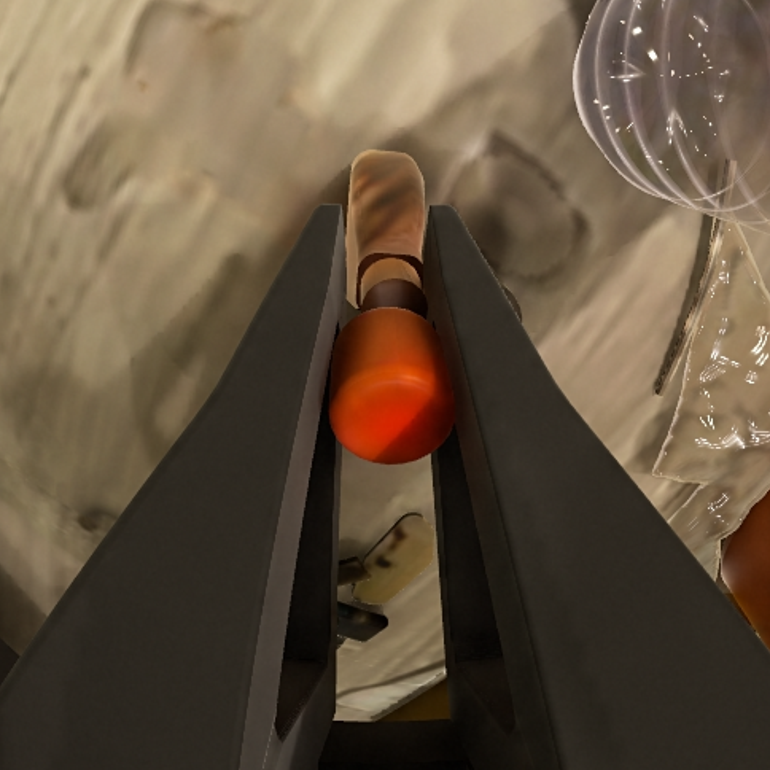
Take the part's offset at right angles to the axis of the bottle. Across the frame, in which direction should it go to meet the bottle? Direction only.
right

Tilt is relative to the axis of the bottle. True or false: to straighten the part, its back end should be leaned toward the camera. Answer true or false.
true
